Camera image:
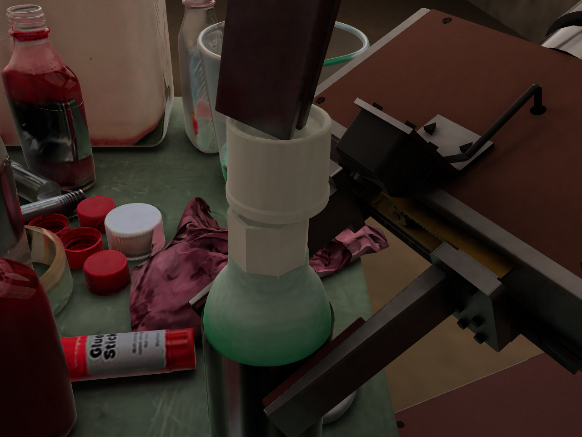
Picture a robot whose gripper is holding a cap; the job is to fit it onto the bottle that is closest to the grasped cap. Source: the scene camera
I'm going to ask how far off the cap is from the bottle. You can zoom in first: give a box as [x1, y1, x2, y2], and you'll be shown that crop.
[200, 140, 360, 300]
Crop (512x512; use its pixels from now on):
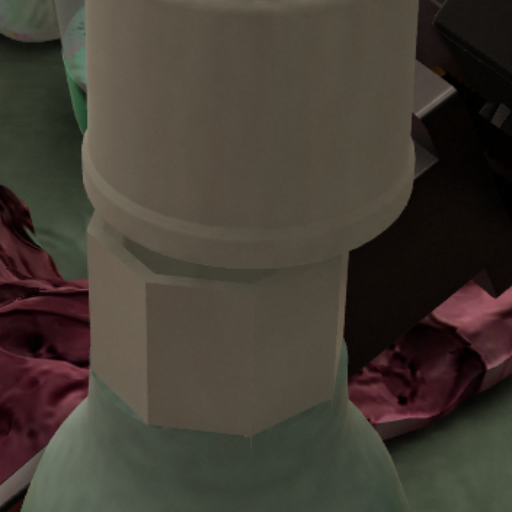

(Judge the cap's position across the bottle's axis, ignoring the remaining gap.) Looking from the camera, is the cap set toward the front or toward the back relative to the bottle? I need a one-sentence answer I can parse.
It is set toward the back.

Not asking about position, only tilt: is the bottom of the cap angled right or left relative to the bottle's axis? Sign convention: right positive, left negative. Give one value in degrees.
0

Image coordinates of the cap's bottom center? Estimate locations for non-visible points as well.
(248, 182)

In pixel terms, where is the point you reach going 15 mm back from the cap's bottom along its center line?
(251, 42)

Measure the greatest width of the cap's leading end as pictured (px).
328 px

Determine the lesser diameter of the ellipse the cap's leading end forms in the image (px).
180 px

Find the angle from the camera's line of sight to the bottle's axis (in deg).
56°

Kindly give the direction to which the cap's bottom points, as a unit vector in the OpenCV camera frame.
[-0.03, 0.82, 0.58]

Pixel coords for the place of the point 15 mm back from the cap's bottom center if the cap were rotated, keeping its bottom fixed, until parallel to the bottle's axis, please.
(251, 42)

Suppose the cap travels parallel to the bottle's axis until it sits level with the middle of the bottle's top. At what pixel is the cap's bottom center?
(247, 207)
